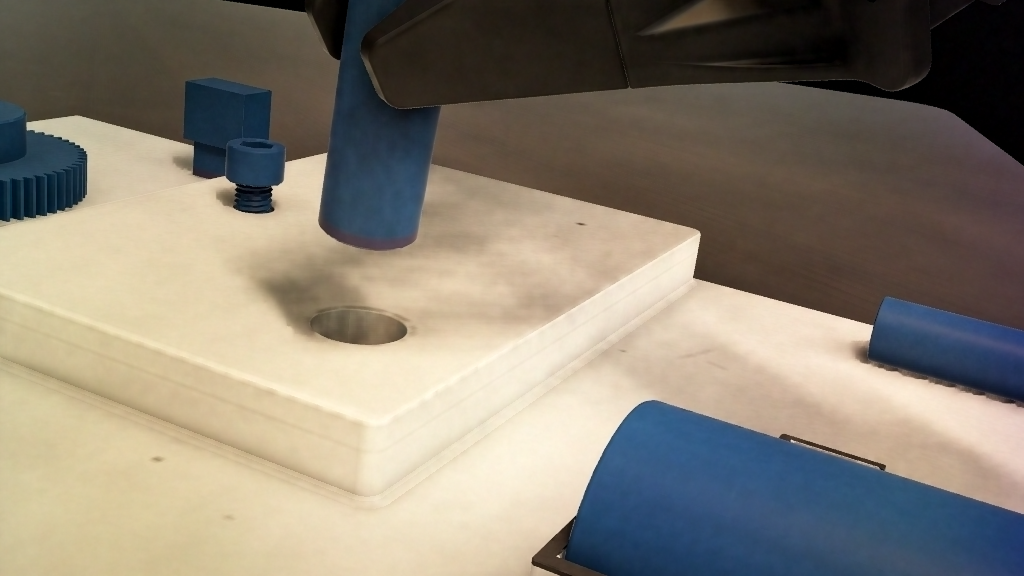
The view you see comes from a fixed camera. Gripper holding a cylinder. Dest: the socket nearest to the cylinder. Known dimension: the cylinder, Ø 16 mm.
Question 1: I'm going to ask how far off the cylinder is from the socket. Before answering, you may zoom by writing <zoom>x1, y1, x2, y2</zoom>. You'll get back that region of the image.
<zoom>60, 90, 470, 500</zoom>
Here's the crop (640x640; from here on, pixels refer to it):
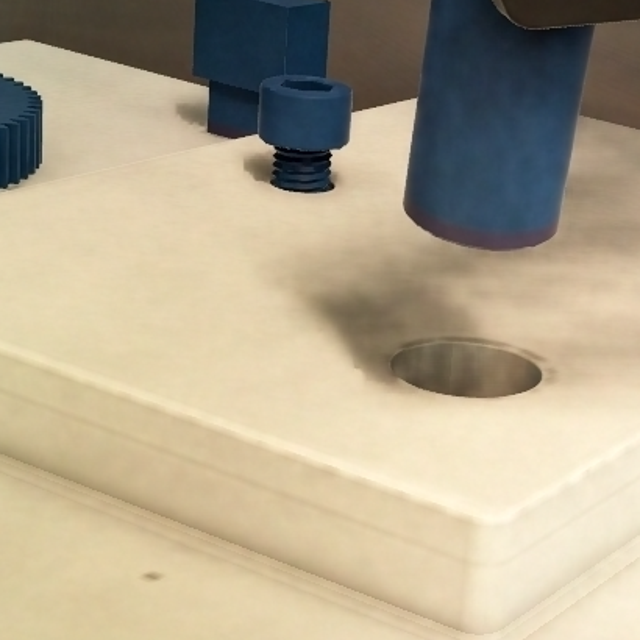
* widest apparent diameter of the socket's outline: 150 px
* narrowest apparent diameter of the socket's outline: 54 px
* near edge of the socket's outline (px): (464, 396)
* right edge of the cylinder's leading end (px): (557, 229)
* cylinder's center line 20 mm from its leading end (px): (510, 34)
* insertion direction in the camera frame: [-0.13, 0.94, 0.32]
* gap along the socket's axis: 21.4 mm
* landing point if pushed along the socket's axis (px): (463, 409)
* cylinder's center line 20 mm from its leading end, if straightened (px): (498, 25)

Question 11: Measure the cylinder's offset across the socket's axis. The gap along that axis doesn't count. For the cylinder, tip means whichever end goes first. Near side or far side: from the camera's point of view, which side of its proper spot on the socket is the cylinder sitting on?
Near side

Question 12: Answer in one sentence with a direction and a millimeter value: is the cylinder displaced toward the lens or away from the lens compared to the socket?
It is displaced 12.2 mm toward the lens.

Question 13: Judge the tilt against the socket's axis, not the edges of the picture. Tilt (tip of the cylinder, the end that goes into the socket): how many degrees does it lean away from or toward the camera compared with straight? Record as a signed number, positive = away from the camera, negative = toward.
8°

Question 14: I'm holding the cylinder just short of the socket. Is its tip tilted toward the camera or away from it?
Away from the camera.

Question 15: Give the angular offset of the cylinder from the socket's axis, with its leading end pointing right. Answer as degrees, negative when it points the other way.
-4

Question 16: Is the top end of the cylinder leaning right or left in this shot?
Right.
